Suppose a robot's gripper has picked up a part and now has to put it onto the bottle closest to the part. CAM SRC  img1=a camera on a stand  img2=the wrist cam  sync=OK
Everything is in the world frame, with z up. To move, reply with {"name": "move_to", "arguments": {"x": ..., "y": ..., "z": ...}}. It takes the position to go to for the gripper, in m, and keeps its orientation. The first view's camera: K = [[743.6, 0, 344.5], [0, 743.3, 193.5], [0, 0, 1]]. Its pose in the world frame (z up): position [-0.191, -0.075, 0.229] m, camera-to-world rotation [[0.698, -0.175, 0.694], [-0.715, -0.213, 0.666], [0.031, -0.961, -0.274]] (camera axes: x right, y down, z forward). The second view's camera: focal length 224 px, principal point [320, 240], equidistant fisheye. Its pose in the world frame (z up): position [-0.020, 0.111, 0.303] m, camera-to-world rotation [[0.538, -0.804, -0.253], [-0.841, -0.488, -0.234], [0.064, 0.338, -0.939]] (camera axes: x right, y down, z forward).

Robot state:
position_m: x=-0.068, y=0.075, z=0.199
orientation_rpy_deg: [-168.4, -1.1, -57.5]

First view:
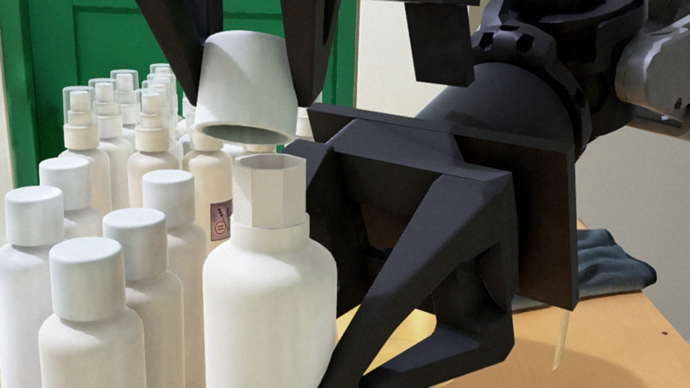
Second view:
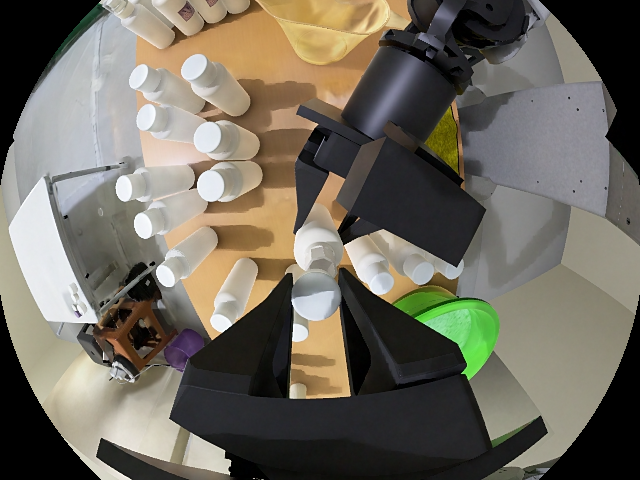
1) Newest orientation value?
[-168.4, -1.1, -57.5]
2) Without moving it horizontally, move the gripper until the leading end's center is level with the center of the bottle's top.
{"name": "move_to", "arguments": {"x": -0.068, "y": 0.075, "z": 0.191}}
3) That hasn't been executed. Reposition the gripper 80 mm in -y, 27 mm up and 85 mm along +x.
{"name": "move_to", "arguments": {"x": 0.017, "y": -0.005, "z": 0.226}}
